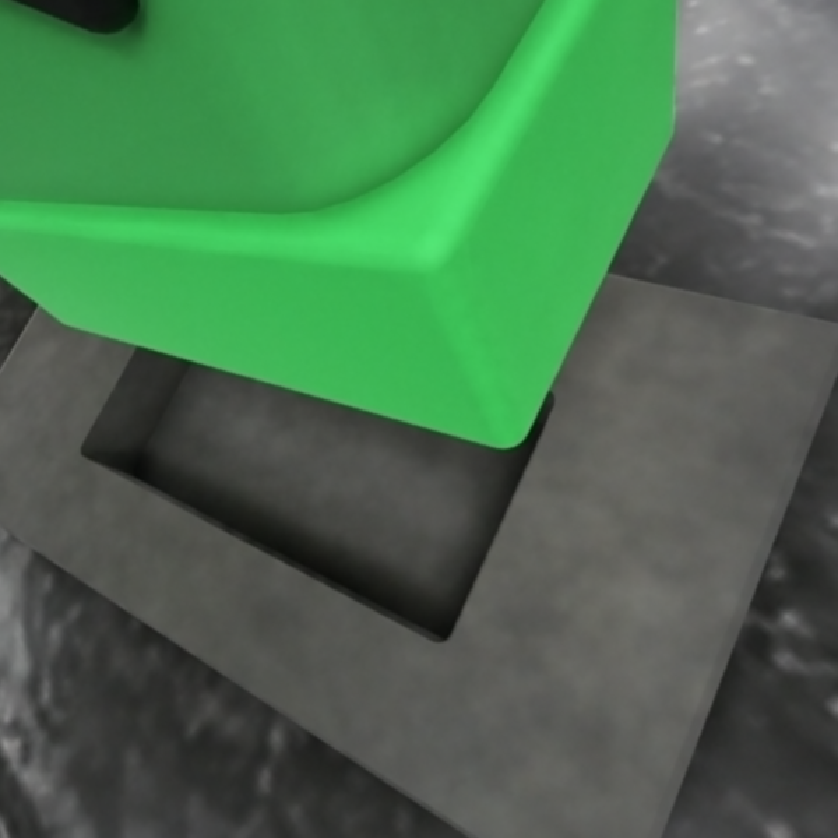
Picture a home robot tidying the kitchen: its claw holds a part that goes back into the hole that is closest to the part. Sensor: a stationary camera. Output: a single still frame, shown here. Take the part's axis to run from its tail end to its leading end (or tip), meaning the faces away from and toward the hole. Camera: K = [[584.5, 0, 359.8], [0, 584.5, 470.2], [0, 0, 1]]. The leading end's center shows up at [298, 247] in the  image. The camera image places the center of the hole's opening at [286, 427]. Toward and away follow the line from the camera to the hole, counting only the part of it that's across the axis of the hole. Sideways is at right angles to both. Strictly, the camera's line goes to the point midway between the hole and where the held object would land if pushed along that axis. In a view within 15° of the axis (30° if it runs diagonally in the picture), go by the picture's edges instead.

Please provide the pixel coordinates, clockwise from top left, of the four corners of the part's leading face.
[191, 147], [679, 124], [518, 456], [60, 324]

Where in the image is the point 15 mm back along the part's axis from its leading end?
[208, 114]

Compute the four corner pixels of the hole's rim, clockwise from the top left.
[177, 275], [559, 393], [444, 648], [77, 453]

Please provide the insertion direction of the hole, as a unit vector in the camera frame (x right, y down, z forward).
[0.31, 0.28, 0.91]

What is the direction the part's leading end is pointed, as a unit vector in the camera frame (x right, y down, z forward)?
[0.41, 0.44, 0.80]

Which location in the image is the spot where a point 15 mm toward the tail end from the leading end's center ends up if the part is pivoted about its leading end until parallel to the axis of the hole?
[222, 130]

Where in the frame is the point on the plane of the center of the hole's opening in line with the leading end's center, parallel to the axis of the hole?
[367, 354]

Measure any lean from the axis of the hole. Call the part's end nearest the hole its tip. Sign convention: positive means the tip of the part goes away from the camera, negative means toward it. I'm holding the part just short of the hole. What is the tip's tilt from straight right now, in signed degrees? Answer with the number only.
-12

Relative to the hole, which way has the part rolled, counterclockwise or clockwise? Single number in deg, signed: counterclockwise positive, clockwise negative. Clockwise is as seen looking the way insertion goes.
0

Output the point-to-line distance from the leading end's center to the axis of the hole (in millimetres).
15.4
